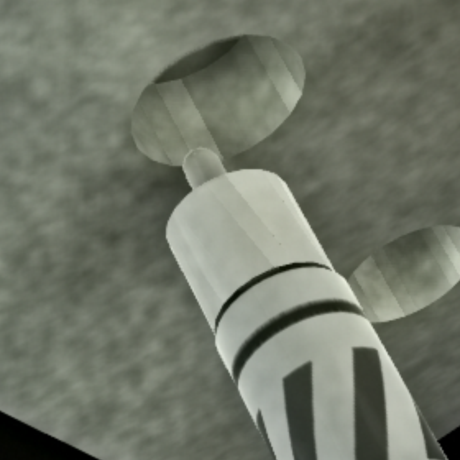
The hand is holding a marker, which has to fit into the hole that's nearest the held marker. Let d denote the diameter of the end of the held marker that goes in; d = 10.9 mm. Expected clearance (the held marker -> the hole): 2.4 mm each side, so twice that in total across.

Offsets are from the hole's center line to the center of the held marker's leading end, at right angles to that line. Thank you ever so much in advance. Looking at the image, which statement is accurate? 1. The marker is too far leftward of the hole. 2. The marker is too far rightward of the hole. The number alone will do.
1

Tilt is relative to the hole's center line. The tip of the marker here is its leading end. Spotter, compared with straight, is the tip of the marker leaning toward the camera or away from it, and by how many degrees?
Away from the camera, 2°

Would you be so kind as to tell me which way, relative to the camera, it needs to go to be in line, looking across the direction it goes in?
Toward the camera

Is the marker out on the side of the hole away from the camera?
Yes

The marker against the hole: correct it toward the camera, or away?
toward the camera
